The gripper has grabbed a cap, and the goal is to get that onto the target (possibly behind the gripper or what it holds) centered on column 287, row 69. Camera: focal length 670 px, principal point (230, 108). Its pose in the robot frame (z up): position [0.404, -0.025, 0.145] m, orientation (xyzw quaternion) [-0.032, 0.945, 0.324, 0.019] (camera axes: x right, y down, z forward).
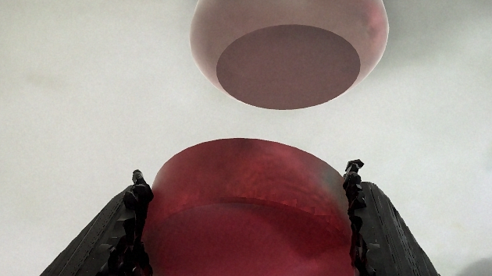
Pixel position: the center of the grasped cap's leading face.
(252, 203)
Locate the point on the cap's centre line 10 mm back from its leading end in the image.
(247, 248)
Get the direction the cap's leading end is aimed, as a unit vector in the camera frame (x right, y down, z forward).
[0.09, -0.62, 0.78]
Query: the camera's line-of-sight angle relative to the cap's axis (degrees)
46
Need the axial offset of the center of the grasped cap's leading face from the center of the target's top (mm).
28
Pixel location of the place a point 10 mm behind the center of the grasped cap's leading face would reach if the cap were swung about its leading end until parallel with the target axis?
(250, 248)
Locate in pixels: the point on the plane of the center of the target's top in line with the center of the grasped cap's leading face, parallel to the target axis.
(256, 104)
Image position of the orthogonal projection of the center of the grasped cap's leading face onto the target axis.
(289, 166)
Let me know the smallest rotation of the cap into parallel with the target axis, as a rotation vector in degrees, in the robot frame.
[1, -2, 0]
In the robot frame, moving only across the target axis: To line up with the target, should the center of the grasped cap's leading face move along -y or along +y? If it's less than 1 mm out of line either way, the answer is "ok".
-y
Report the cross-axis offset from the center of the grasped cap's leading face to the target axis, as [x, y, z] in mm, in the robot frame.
[-5.5, -9.1, 0.0]
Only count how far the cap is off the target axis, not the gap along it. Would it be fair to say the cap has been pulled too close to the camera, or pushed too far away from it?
pushed
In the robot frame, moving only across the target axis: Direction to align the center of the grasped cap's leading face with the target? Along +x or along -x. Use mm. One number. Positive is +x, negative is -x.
-5
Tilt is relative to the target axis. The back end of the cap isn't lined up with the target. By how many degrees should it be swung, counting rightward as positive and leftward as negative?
+2°
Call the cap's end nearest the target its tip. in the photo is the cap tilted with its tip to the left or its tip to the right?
right
